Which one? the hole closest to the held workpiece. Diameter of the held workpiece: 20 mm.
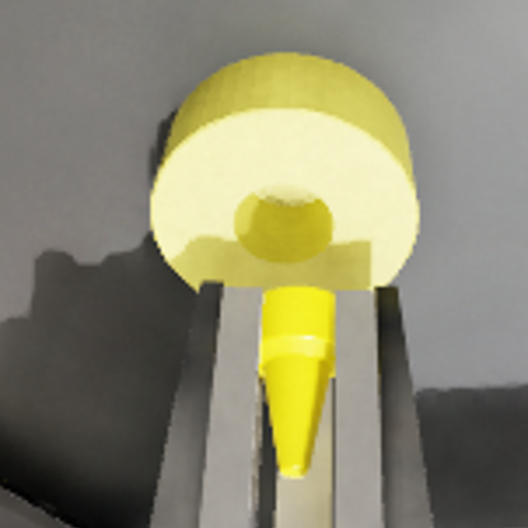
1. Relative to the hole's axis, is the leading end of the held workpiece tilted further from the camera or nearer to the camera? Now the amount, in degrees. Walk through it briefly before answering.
If it were straight, the held workpiece would be seen about 45° from end-on
It's seen about 59° from end-on
Its rear end leans 59 - 45 = 14° further from the camera, so its leading end points nearer to the camera
=> nearer, 14°
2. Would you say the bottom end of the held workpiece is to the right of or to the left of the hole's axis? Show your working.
Leading end at (298, 310), hole at (283, 225)
Gap along the axis ≈ 16.6 mm
Pushed straight in, it lands at (301, 255)
Its miss has a component of 19.5 px to the right
Scale that way ≈ 4.76 px/mm
Offset = 19.5 / 4.76 = 4.1 mm
=> right
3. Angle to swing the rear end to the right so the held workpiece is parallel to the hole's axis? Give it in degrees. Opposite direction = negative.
-1
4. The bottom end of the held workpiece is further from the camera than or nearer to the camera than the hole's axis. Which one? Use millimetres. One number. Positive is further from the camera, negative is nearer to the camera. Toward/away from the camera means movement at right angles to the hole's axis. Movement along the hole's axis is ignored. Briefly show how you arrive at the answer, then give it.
Leading end at (298, 310), hole at (283, 225)
Gap along the axis ≈ 16.6 mm
Pushed straight in, it lands at (301, 255)
Its miss has a component of 28.7 px further from the camera
Scale that way ≈ 3.64 px/mm
Offset = 28.7 / 3.64 = 7.9 mm
=> 7.9
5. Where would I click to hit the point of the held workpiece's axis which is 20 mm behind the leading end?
(296, 403)
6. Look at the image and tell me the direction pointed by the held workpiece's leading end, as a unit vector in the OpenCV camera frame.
[0.02, -0.80, 0.60]
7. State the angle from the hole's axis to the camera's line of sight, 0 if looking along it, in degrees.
39°
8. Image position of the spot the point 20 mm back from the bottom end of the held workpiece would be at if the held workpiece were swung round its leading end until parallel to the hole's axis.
(295, 389)
